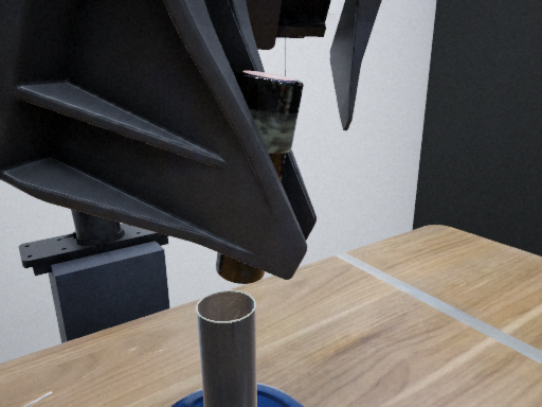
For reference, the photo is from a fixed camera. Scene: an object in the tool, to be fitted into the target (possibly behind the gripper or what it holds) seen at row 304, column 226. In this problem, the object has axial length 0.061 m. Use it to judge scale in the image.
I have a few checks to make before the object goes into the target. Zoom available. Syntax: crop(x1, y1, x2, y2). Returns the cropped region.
crop(120, 10, 450, 340)
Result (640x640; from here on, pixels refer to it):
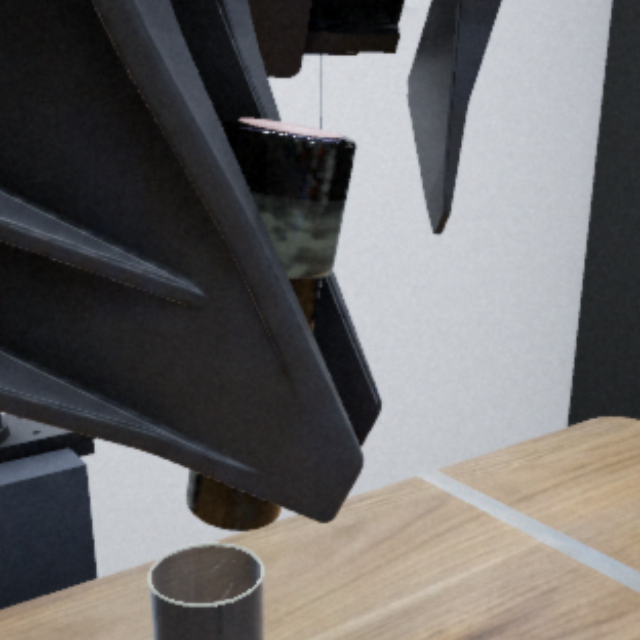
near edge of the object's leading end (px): (234, 532)
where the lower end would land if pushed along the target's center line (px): (235, 555)
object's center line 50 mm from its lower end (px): (279, 204)
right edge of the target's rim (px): (261, 567)
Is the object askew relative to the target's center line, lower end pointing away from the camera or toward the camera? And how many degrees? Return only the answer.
away, 5.8°
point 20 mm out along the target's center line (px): (201, 458)
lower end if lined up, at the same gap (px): (203, 519)
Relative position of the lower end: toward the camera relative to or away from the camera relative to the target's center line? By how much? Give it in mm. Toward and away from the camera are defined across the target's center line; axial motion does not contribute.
away, 4 mm
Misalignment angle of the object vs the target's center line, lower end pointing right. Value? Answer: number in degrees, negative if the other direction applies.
-8.9
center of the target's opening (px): (206, 571)
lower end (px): (233, 504)
